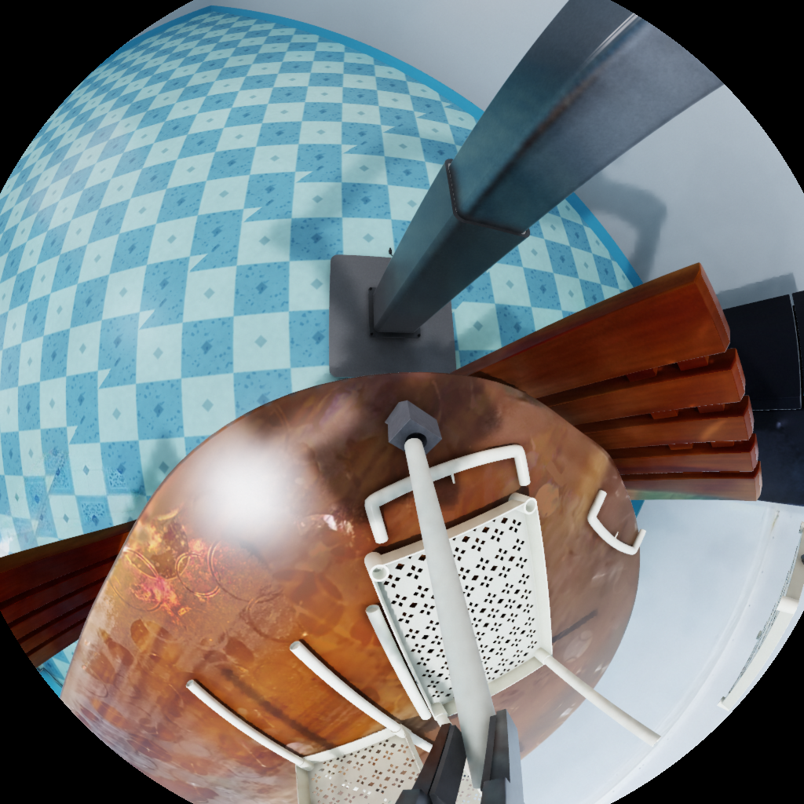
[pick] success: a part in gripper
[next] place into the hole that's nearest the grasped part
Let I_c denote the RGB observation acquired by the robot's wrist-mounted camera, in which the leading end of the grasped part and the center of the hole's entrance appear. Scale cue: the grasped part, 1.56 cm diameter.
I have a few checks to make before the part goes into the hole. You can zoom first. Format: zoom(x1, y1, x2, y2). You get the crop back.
zoom(350, 410, 450, 510)
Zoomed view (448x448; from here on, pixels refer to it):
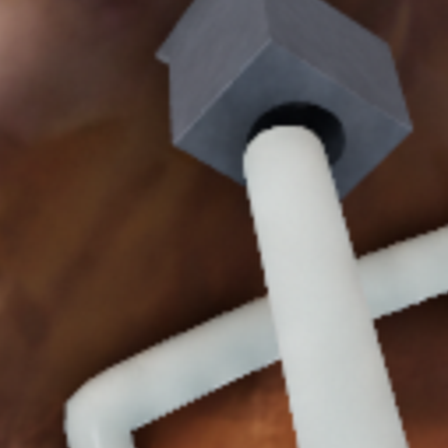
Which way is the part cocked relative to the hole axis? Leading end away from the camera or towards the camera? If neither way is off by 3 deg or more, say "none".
none
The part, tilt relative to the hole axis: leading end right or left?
Left
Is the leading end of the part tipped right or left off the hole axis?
Left
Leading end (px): (284, 158)
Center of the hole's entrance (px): (296, 142)
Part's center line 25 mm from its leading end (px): (303, 238)
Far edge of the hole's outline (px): (301, 181)
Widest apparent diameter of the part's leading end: 82 px
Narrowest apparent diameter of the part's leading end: 65 px
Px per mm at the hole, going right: 5.2
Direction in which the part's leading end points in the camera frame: [-0.10, -0.46, 0.88]
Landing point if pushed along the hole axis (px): (282, 145)
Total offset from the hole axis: 2.7 mm
